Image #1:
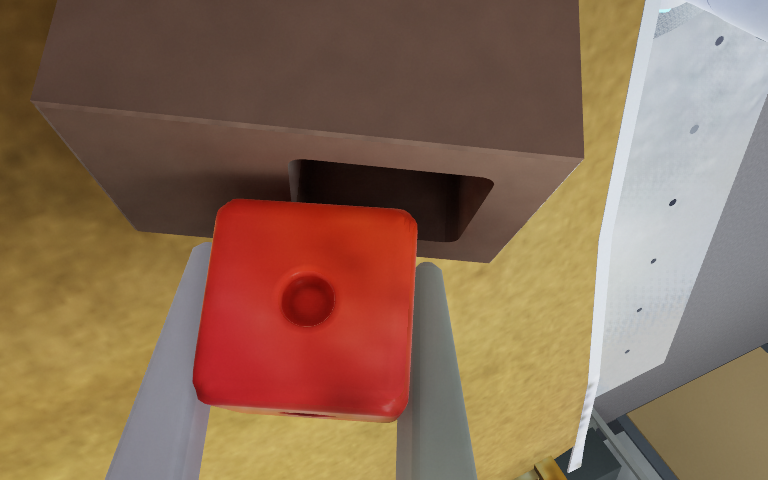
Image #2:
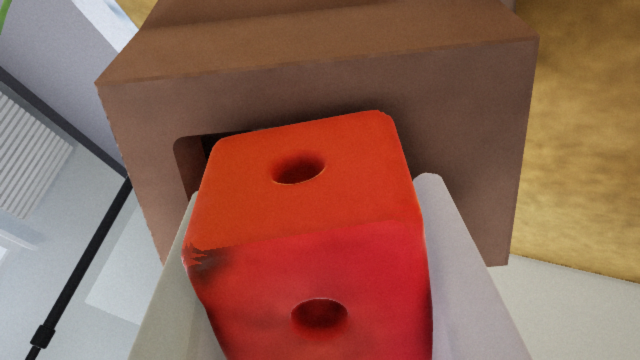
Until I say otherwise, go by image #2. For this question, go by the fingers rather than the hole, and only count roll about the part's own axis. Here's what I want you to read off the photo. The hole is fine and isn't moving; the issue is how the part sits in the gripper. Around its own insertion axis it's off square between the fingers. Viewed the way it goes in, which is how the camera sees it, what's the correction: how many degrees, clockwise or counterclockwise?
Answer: 6.5 degrees clockwise
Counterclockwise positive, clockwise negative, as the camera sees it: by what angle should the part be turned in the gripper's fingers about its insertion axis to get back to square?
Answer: -6.5°
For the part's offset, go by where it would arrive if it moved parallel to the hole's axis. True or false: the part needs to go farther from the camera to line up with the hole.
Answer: True
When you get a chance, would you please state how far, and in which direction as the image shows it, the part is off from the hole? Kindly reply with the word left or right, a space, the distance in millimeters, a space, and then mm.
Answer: right 10 mm
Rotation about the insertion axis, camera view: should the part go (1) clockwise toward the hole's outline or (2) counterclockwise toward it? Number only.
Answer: 1
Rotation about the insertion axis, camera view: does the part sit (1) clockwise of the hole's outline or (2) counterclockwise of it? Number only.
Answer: 2
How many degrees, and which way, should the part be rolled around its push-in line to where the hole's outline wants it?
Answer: 5.1° clockwise.
